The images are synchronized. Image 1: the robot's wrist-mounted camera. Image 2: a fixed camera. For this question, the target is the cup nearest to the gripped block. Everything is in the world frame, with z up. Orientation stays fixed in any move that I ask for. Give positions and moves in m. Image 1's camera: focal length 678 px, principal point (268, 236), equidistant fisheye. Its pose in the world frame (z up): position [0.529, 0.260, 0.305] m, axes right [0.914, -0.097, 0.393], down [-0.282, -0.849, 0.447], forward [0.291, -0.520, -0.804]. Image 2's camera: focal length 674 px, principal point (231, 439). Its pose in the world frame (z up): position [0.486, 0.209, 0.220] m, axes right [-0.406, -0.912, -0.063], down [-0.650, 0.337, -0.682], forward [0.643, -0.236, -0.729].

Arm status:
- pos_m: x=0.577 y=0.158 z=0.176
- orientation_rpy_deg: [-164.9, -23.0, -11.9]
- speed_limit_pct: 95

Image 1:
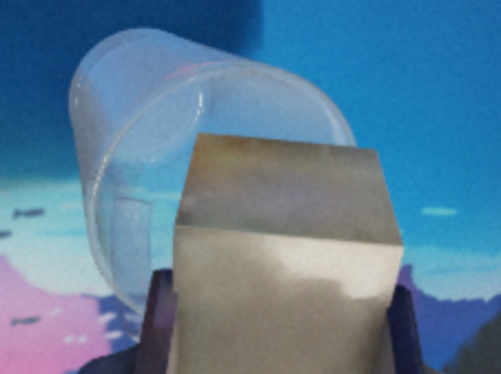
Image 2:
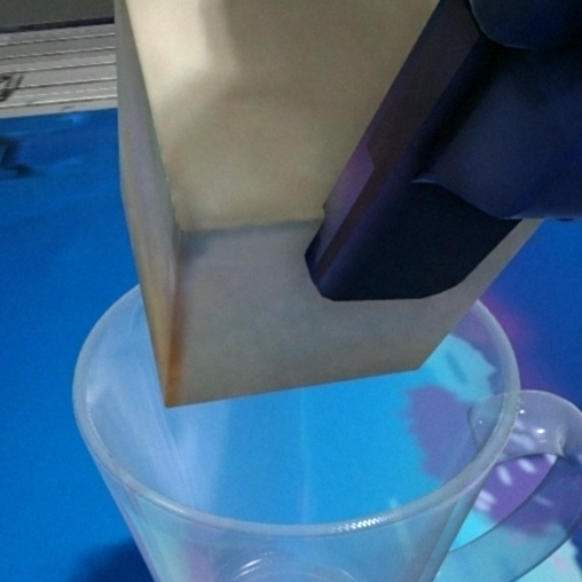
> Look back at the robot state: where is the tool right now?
x=0.577 y=0.158 z=0.176
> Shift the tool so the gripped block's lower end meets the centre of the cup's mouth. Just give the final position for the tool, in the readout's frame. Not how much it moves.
x=0.568 y=0.157 z=0.163
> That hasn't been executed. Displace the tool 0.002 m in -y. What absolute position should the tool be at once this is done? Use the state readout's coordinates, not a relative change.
x=0.577 y=0.156 z=0.176
